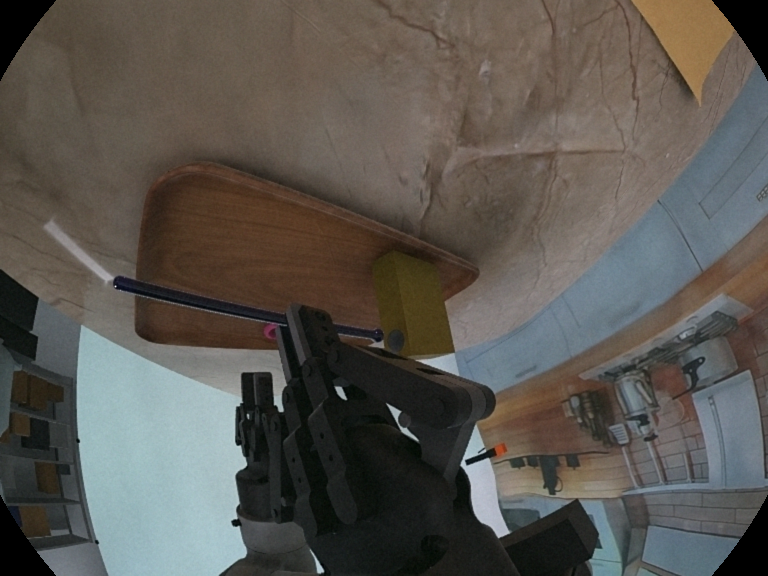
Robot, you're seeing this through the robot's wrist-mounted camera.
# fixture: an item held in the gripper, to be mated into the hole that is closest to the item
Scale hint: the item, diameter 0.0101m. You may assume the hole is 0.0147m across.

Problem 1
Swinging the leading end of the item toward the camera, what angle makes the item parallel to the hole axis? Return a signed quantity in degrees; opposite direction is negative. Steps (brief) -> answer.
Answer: If it were straight, the item would be seen about 44° from end-on
It's seen about 44° from end-on
Its back end leans 44 - 44 = 0°
Final answer: 0

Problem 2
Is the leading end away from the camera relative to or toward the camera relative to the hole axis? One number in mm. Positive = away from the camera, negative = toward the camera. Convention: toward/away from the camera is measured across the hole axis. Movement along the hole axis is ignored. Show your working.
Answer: Leading end at [381, 336], hole at [395, 340]
Gap along the axis ≈ 11.0 mm
Pushed straight in, it lands at [392, 336]
Its miss has a component of 3.7 px away from the camera
Scale that way ≈ 1.07 px/mm
Offset = 3.7 / 1.07 = 3.5 mm
Final answer: 3.5

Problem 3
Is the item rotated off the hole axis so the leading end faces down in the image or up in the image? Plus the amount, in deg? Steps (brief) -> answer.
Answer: Leading end at [381, 336]
50 mm back along its center line: [321, 326]
If it were straight, that would be at [320, 333]
The difference has a component of 7.0 px up in the image
At about 1.75 px/mm, that's 7.0 / 1.75 = 4.0 mm
Its back end leans asin(4.0 / 50) = 5° that way, so its leading end points down in the image
Final answer: Down, 5°
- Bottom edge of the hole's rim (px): [395, 351]
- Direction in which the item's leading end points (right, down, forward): [0.67, 0.22, 0.71]
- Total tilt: 5°
